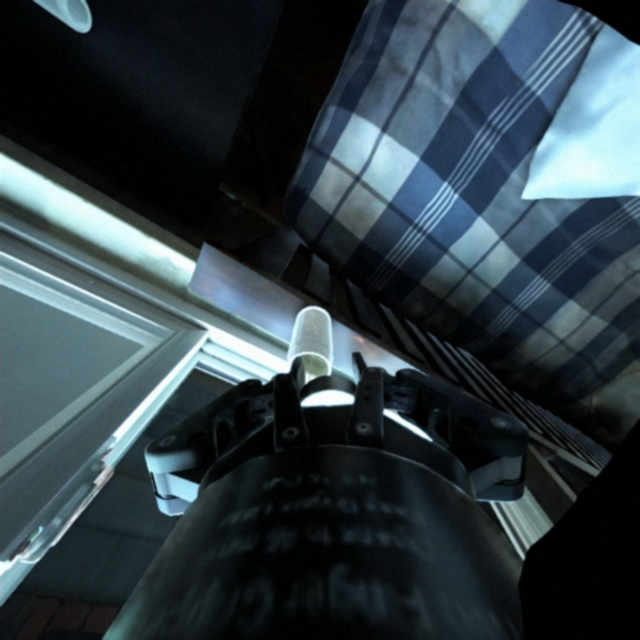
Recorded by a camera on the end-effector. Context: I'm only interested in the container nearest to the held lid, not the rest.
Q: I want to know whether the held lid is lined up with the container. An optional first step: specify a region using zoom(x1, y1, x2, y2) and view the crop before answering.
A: zoom(260, 290, 400, 430)
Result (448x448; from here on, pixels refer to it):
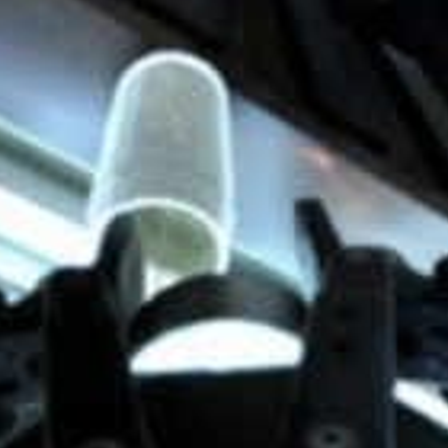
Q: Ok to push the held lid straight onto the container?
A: Not yet. Tilt the held lid's back end 3° away from the camera, pivoting on its leading end. Move the held lid 16.7 mm left and 5.2 mm away from the camera. Then push it straight on.
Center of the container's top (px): (157, 254)
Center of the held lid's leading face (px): (224, 348)
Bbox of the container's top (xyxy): [87, 198, 227, 304]
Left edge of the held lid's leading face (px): (124, 345)
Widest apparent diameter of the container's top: 141 px
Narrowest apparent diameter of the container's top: 105 px
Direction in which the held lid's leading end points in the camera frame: [0.01, -0.44, 0.90]
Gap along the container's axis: 34.9 mm
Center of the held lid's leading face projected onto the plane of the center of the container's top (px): (220, 241)
